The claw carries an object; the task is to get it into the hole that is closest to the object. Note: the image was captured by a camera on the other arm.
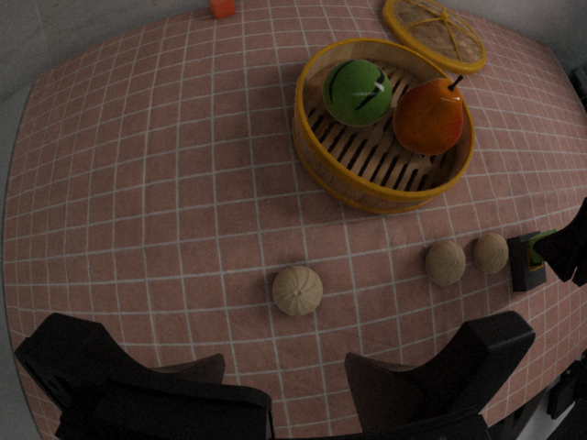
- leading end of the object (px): (536, 247)
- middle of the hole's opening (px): (535, 255)
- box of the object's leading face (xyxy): [527, 233, 544, 263]
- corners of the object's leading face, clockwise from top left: (527, 239), (539, 233), (544, 255), (533, 263)
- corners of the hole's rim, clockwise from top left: (526, 245), (539, 241), (542, 265), (530, 270)
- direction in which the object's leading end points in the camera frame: [-0.03, 0.20, 0.98]
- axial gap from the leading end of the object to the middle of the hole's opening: 7.5 mm
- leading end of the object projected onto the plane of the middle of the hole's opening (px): (532, 248)
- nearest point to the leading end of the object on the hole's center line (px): (538, 255)

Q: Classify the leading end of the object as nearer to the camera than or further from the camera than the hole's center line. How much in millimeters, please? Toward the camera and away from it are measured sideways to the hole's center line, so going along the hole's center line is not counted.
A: Hard to tell from this view: somewhere between 8.0 mm nearer and 4.0 mm further. A closer look or another angle would help.

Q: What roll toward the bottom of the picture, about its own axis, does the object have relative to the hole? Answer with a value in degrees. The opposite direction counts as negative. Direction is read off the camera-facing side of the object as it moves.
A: +7.5

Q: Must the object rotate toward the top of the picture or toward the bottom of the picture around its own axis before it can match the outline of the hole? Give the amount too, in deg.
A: up, 7.5 degrees

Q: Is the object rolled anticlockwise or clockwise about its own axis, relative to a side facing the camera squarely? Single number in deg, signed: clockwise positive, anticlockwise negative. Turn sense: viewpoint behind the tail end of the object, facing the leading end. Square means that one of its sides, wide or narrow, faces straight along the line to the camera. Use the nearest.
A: -12.4
